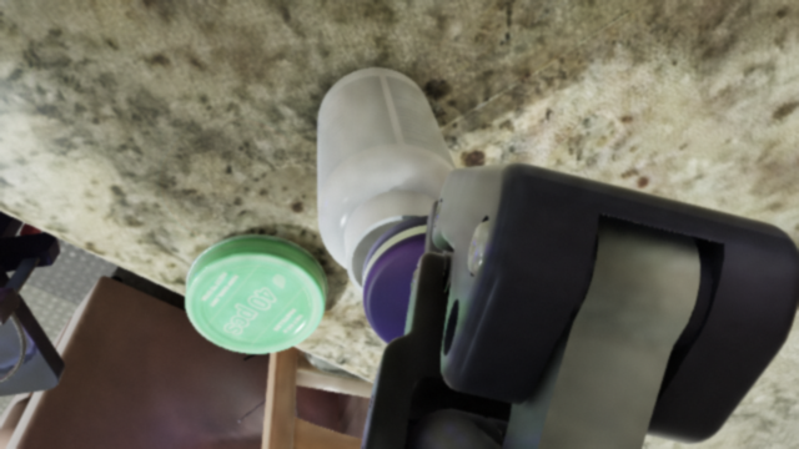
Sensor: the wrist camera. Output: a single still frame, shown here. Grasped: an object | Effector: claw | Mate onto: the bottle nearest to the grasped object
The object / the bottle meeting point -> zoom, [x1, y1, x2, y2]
[270, 139, 580, 449]
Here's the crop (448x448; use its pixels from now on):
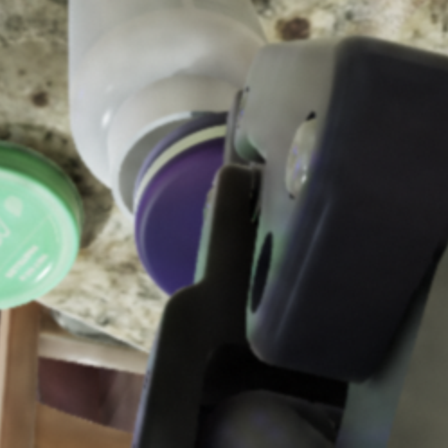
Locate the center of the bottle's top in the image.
(192, 178)
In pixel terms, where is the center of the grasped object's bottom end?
(231, 197)
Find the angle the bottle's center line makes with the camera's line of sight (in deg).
39 degrees
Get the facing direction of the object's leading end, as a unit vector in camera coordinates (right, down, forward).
[-0.06, -0.45, 0.89]
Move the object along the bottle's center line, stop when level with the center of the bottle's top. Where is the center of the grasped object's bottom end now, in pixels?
(227, 181)
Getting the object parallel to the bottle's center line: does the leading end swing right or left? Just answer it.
Left
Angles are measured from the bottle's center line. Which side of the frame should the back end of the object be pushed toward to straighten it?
Right
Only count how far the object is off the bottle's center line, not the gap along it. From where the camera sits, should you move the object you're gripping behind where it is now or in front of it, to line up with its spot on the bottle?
In front
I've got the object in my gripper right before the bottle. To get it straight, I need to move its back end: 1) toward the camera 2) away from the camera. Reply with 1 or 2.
2
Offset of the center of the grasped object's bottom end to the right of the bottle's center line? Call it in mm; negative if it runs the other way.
7.0
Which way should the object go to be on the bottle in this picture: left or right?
left
